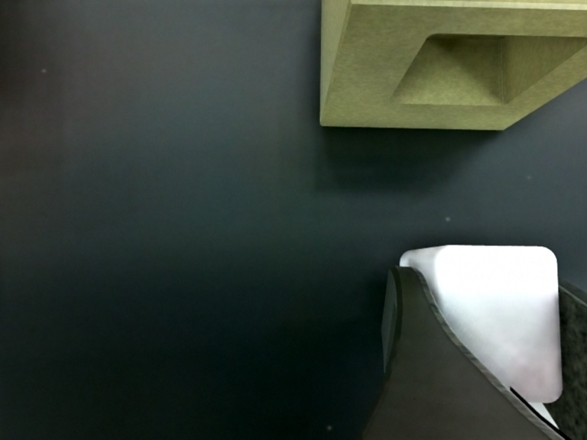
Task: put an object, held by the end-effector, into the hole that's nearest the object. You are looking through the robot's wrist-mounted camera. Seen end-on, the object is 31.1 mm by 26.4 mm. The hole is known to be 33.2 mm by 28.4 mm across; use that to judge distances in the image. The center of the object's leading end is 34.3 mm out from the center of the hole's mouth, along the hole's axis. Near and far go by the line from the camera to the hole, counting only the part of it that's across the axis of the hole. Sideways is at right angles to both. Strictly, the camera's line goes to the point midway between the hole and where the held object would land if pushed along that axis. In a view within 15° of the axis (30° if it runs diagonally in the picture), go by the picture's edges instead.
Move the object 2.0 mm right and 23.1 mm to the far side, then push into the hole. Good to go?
No. That move goes the wrong way. Shift the object 2.0 mm right and 23.1 mm to the near side. Then push it straight in.

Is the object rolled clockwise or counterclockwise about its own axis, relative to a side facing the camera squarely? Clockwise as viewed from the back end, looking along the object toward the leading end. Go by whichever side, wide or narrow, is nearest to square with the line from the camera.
clockwise

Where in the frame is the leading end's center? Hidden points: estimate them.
[467, 248]

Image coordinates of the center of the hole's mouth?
[473, 76]

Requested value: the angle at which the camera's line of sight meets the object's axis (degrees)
88°

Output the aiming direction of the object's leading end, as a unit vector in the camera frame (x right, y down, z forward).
[0.01, -0.99, 0.10]

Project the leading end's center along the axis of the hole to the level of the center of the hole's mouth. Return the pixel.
[465, 112]
